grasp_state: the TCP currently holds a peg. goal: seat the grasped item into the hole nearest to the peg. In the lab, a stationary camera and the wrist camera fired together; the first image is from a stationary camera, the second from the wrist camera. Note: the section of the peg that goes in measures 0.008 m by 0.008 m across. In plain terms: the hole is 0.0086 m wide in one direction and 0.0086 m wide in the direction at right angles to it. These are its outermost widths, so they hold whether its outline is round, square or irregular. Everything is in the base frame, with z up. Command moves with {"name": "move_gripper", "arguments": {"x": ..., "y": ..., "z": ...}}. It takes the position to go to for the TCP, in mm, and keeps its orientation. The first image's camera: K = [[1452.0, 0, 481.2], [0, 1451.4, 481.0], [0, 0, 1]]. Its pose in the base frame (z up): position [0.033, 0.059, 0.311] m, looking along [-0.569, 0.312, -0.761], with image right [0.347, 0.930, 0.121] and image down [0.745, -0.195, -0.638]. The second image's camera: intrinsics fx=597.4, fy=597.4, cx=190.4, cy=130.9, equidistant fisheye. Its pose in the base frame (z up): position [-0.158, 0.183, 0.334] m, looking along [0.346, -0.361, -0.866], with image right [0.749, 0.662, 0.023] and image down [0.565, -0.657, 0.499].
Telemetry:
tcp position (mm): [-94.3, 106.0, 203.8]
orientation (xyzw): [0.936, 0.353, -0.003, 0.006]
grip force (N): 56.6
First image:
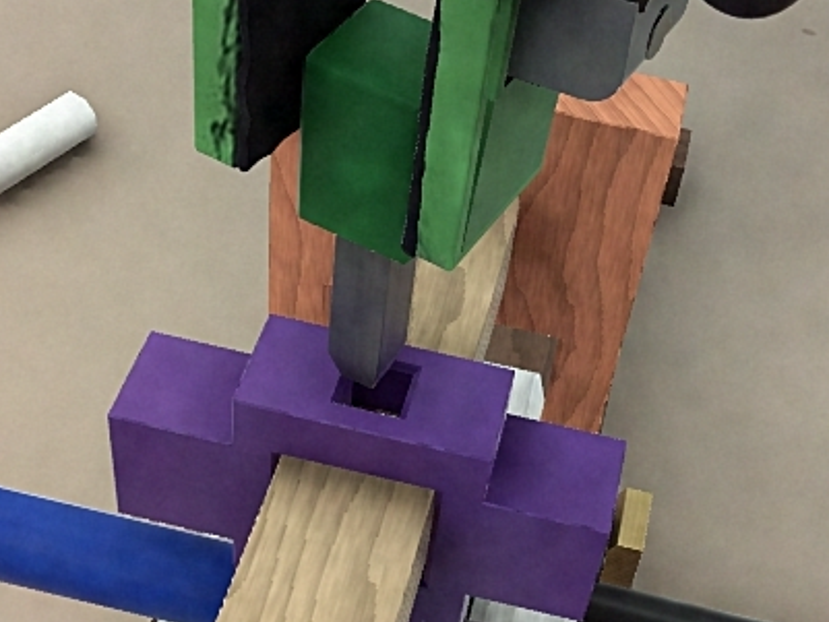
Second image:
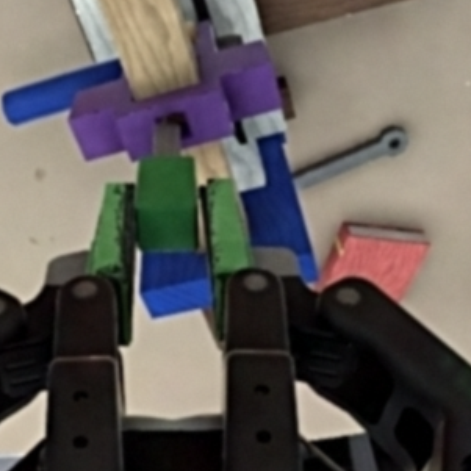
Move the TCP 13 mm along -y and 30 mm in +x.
{"name": "move_gripper", "arguments": {"x": -64.3, "y": 93.0, "z": 203.8}}
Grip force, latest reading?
56.6 N
